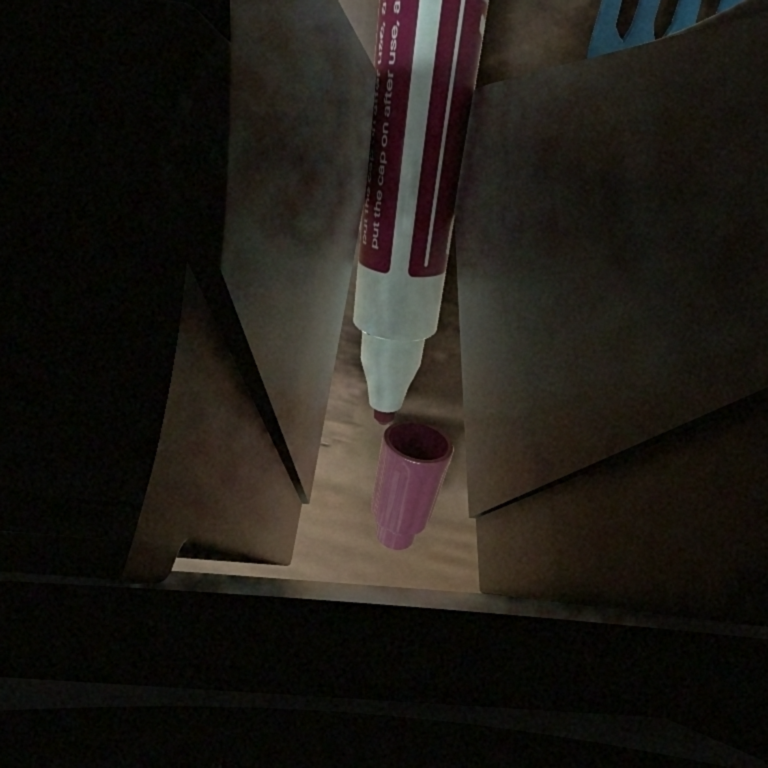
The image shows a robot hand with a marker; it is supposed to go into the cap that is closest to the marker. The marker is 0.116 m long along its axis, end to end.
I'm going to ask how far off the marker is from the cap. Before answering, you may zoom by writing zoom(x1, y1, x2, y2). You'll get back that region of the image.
zoom(250, 310, 460, 520)
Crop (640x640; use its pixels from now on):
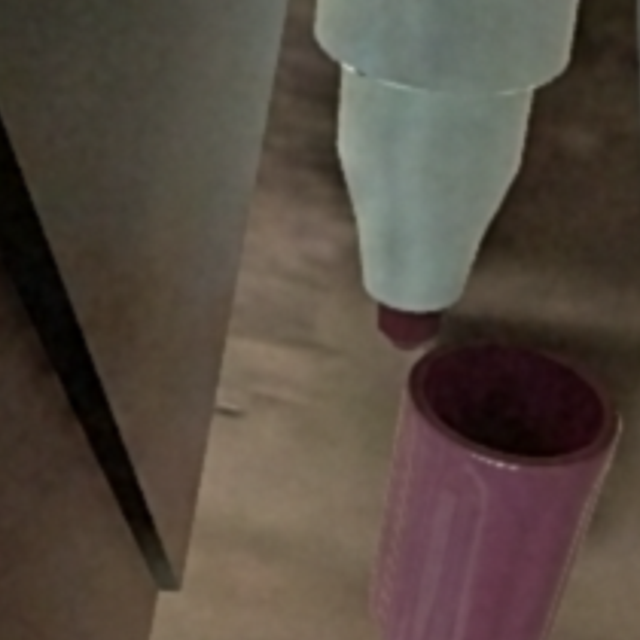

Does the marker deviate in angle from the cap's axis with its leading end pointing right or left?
Right

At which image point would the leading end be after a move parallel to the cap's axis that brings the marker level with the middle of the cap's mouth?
(398, 379)

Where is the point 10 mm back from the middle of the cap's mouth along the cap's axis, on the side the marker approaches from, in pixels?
(541, 288)

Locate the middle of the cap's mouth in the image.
(514, 398)

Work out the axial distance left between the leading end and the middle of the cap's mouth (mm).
3.5

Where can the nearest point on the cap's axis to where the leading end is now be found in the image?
(523, 361)

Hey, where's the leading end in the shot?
(406, 342)

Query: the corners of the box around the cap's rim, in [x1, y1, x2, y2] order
[423, 345, 605, 457]

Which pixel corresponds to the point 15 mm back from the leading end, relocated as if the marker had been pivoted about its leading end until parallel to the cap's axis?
(442, 167)

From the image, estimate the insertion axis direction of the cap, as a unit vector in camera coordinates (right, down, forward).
[-0.17, 0.86, 0.48]

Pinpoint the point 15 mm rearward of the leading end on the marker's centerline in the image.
(427, 164)
